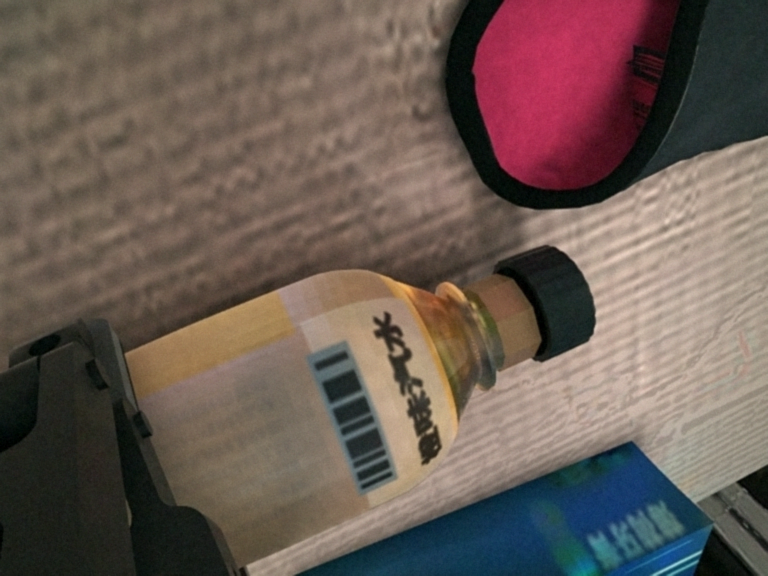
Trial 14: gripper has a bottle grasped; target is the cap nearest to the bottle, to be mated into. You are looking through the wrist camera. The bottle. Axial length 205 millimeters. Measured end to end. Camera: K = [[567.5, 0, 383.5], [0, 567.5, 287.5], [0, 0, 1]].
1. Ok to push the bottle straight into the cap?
Not yet. Move the bottle 2.4 mm closer to the camera. Then push it straight in.
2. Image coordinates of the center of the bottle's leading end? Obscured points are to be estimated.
(514, 314)
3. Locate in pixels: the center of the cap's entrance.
(519, 311)
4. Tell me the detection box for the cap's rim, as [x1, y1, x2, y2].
[495, 266, 546, 356]
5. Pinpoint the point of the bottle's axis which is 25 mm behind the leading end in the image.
(438, 347)
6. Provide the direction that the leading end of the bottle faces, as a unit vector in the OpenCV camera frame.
[0.91, -0.36, 0.21]
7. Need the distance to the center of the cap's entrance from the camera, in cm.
16.8 cm
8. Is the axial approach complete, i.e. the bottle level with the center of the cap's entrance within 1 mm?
yes
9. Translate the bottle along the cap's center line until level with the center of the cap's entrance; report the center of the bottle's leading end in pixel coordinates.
(517, 313)
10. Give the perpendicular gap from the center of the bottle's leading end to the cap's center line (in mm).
2.4
